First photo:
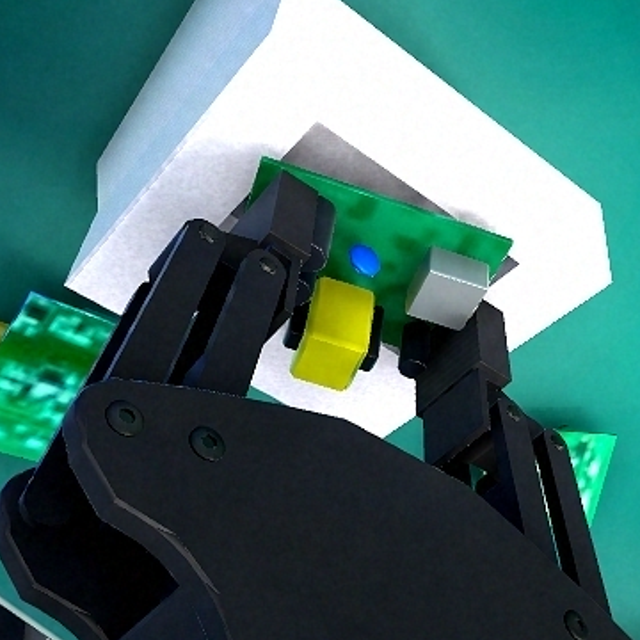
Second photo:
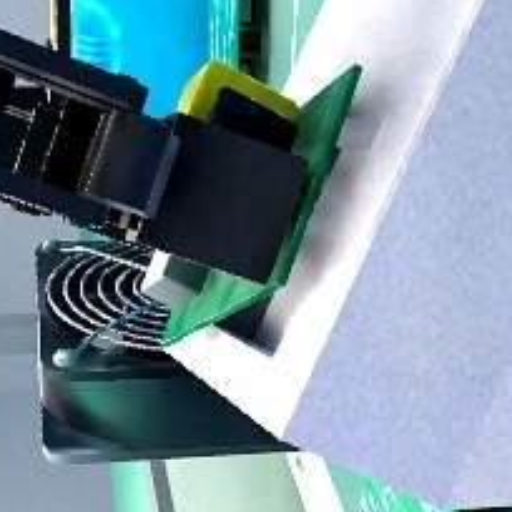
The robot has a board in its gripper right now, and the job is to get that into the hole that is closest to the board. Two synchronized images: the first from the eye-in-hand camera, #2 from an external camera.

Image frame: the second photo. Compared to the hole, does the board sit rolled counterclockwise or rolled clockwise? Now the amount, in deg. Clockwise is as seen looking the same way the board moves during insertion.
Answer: counterclockwise, 20°
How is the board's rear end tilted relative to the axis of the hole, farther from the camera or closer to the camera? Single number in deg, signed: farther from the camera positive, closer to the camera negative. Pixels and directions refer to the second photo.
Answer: -1
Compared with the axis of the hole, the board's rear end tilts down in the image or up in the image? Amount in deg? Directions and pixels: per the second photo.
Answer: up, 1°
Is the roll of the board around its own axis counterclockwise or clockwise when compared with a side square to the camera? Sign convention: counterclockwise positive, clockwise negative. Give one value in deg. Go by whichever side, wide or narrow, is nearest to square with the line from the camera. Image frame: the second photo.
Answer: 24
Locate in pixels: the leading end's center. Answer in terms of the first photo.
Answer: (360, 264)
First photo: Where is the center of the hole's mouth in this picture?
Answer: (362, 251)
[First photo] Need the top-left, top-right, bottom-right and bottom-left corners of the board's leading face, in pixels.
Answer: (262, 154), (514, 238), (441, 356), (220, 288)
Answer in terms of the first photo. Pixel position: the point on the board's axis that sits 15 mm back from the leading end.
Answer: (351, 321)
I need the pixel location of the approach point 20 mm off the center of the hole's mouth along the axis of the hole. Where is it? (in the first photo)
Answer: (352, 325)
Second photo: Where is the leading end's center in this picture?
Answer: (258, 217)
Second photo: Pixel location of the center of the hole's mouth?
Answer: (282, 227)
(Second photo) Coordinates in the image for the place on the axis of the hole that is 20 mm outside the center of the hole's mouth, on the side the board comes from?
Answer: (168, 171)
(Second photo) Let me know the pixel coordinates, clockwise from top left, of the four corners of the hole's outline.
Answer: (289, 123), (386, 113), (272, 359), (198, 318)
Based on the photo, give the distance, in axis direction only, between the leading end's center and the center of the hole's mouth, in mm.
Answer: 4.2 mm
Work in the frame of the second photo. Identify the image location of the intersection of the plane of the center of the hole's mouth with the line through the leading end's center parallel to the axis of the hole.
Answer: (281, 229)
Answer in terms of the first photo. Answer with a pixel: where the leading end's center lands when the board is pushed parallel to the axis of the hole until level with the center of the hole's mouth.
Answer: (362, 250)
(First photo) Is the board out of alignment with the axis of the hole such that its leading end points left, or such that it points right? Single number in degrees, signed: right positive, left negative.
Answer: 1
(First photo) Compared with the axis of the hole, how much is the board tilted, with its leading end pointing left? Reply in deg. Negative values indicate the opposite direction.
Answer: -1
